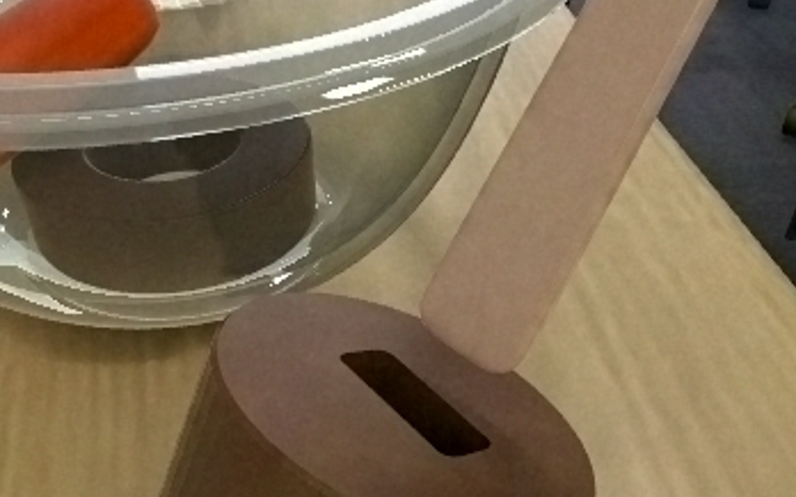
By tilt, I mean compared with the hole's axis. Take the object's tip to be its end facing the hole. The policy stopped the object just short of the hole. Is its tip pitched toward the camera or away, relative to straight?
Its tip is pitched toward the camera.

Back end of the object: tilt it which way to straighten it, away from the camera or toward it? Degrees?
Toward the camera, 3°

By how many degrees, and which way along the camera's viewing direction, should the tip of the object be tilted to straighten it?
3° away from the camera

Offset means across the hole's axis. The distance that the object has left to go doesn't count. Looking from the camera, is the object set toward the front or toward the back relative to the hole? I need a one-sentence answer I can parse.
It is set toward the back.

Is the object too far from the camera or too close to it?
Too far from the camera, by 4.1 mm.

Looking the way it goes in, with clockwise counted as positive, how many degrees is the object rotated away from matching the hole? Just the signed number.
-14

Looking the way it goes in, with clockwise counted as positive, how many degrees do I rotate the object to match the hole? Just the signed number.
+14

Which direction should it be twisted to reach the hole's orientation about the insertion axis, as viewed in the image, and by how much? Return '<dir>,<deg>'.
clockwise,14

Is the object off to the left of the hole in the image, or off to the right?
It's off to the right.

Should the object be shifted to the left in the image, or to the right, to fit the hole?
It should be shifted to the left.

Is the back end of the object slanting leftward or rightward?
It slants rightward.

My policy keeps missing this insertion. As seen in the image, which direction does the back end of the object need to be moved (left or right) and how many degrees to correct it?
Left, 2 degrees
